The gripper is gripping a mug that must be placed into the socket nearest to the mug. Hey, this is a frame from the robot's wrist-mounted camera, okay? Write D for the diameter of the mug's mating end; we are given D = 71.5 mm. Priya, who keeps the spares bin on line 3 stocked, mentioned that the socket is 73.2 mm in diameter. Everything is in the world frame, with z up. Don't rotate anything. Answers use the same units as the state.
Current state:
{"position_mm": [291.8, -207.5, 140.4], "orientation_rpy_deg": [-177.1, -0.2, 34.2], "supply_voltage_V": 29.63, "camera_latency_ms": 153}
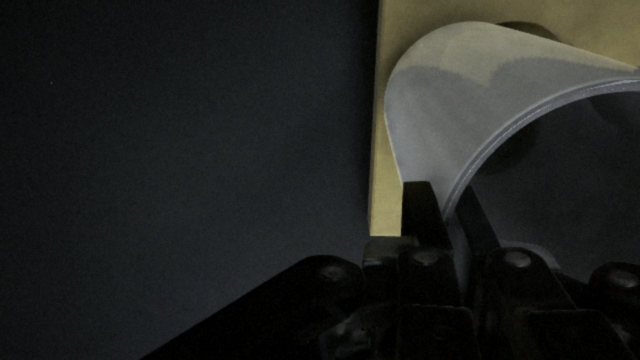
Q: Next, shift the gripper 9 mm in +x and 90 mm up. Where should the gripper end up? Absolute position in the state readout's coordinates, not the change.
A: [300.8, -207.5, 230.4]
